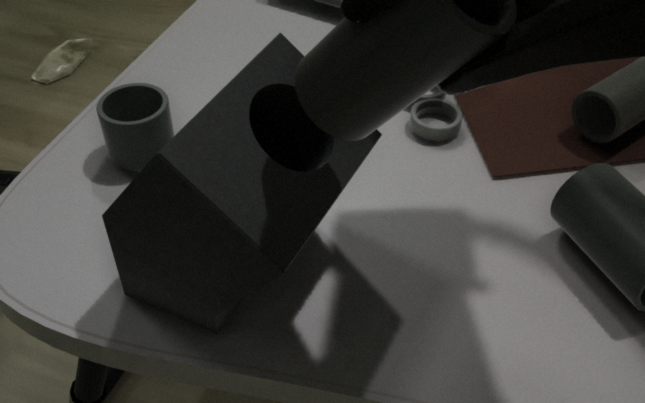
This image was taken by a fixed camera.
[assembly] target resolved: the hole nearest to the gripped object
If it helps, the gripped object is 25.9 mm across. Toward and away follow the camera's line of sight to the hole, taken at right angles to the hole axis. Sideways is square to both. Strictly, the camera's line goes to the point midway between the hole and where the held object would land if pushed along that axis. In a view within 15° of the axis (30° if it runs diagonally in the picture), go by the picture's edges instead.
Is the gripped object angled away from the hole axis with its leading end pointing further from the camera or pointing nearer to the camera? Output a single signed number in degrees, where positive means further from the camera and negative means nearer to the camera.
0
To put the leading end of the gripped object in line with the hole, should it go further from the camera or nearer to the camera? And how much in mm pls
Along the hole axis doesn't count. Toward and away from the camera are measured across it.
further, 2 mm
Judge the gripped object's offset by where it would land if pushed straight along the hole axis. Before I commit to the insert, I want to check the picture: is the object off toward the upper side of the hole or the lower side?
It's off toward the lower side in the picture.
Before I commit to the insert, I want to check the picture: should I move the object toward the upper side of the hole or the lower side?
Move it toward the upper side in the picture.
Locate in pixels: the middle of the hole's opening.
(292, 126)
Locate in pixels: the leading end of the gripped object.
(336, 96)
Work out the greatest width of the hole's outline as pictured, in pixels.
99 px
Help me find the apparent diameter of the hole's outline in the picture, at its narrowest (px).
71 px
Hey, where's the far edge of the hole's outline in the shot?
(318, 104)
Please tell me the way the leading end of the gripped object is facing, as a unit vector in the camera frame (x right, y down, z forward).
[-0.55, 0.37, 0.75]
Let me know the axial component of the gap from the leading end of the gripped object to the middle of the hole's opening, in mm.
22 mm
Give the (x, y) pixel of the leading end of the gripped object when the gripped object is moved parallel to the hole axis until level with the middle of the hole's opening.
(292, 134)
